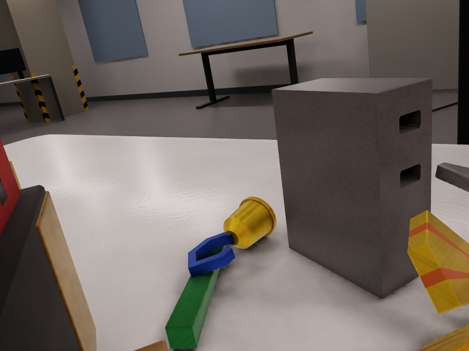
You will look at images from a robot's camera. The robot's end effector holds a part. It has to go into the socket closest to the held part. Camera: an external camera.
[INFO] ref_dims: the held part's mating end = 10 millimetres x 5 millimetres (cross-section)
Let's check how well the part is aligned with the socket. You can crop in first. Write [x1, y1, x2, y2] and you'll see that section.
[369, 100, 469, 200]
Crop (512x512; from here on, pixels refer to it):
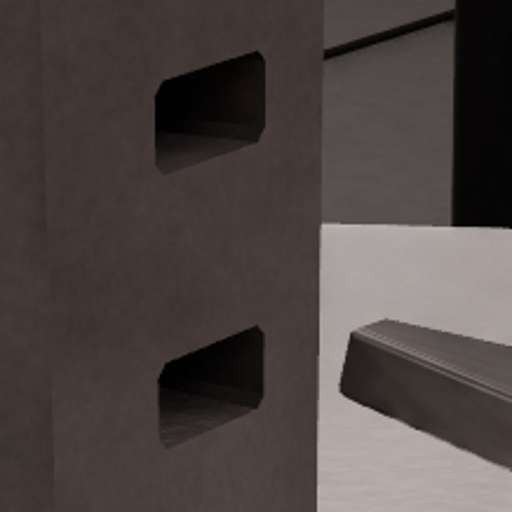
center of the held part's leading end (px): (355, 355)
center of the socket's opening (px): (212, 386)
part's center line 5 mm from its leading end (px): (430, 378)
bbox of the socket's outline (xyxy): [158, 321, 264, 453]
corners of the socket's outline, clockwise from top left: (158, 366), (264, 321), (263, 406), (159, 453)
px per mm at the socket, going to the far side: 8.8
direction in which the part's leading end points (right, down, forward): [-0.57, -0.31, 0.76]
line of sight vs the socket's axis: 56 degrees
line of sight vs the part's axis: 65 degrees
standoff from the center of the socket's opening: 8.2 mm
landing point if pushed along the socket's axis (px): (243, 332)
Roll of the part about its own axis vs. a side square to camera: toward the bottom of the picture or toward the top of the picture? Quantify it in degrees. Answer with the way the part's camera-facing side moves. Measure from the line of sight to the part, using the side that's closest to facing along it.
down, 20 degrees
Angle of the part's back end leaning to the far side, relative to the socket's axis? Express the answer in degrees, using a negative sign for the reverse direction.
5
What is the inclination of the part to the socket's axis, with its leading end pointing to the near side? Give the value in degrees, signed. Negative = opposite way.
5
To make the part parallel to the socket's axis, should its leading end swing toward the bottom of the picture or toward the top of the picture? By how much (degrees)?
down, 6 degrees
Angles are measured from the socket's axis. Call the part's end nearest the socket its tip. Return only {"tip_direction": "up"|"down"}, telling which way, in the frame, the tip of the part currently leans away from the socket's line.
{"tip_direction": "up"}
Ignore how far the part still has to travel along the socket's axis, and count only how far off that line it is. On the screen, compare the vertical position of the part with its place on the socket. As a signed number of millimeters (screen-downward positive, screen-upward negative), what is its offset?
-4.1 mm
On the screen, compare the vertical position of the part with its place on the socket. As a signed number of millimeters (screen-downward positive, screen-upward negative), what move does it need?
+4.1 mm
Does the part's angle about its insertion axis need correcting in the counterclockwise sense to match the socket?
Yes.
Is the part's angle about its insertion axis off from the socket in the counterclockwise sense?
No.
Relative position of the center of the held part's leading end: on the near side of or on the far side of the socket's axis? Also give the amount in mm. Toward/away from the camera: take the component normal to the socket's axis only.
far side, 1.9 mm
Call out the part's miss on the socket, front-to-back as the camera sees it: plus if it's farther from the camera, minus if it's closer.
+1.9 mm
